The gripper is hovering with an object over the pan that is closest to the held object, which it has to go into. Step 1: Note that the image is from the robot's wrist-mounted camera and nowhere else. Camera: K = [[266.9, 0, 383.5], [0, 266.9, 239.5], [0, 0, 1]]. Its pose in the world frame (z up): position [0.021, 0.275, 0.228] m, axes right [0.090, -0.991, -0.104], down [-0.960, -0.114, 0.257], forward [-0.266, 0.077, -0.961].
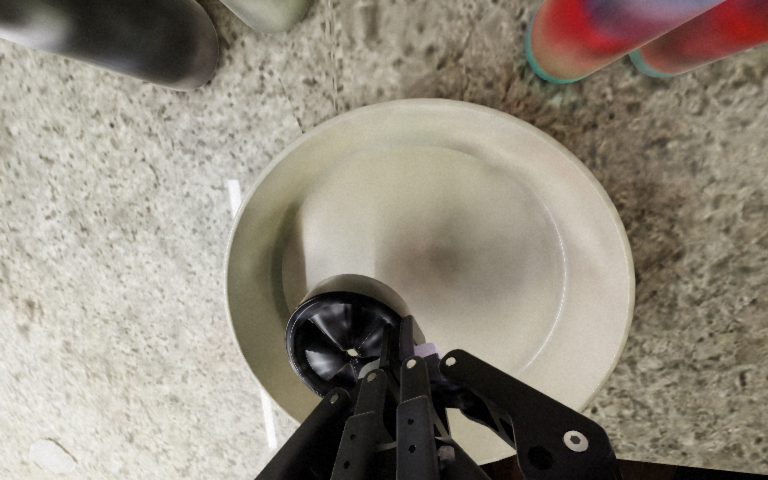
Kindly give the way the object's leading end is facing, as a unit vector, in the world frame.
[0.02, -0.01, -1.00]
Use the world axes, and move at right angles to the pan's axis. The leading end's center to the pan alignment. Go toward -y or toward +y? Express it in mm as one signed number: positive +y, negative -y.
-39
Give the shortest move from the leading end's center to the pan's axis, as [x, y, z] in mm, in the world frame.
[12.6, -38.8, 0.0]
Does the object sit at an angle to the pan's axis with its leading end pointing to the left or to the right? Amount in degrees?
Right, 1°
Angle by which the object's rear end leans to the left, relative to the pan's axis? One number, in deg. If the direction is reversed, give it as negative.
1
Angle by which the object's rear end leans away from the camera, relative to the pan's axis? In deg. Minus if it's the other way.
1
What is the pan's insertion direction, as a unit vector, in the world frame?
[0.00, 0.00, -1.00]
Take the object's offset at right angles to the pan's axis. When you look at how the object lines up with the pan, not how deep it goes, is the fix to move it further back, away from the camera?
No
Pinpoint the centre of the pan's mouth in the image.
(411, 319)
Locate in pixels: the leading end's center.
(357, 327)
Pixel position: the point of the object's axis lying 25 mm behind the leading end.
(349, 350)
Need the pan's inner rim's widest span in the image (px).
402 px
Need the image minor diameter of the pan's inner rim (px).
360 px
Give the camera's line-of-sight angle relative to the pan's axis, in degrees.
31°
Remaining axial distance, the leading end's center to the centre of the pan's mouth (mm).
0 mm
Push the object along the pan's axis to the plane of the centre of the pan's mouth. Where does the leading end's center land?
(357, 327)
